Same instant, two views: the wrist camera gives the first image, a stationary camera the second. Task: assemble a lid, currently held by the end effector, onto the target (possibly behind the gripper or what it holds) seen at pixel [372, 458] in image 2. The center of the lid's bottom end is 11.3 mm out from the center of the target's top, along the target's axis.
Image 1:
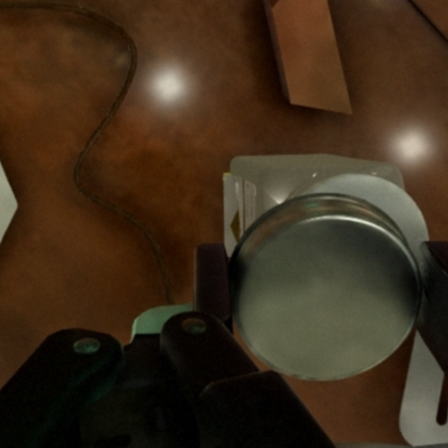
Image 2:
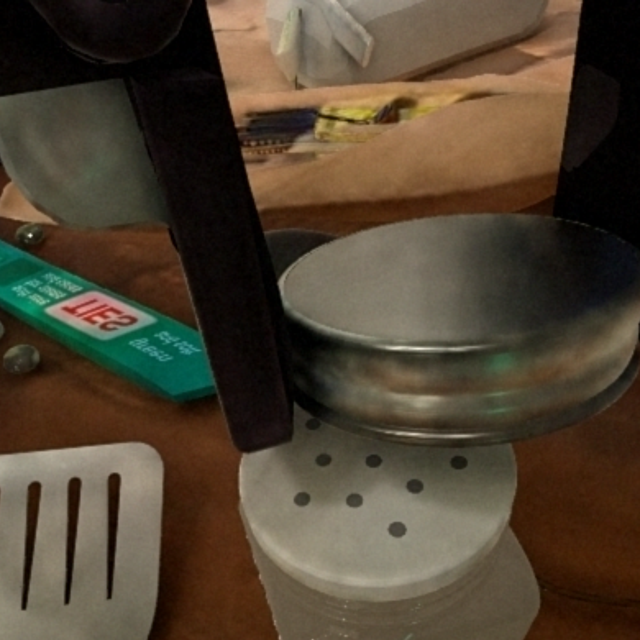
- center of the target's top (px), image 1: (356, 250)
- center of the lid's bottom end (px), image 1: (319, 279)
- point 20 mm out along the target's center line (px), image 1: (383, 266)
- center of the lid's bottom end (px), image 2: (445, 349)
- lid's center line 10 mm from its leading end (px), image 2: (447, 274)
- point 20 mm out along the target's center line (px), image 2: (367, 349)
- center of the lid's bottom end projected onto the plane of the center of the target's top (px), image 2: (439, 408)
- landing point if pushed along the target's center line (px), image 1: (307, 270)
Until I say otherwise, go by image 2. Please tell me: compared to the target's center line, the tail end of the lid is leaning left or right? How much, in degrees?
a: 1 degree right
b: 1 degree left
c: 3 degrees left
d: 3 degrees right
c
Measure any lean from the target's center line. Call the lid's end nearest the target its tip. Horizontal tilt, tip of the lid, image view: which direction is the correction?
Left
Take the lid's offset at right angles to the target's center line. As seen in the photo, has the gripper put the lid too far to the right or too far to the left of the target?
It has put it too far to the right.
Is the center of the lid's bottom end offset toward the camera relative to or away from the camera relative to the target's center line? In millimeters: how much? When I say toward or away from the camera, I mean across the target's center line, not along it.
9.8 mm away
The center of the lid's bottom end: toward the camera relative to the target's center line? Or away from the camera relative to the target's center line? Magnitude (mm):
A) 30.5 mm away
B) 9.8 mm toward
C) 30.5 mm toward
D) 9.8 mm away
D
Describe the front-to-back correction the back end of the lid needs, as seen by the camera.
Leaning toward the camera
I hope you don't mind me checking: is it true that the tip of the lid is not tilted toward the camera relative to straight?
No
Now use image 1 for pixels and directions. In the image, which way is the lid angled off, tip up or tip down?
Tip up
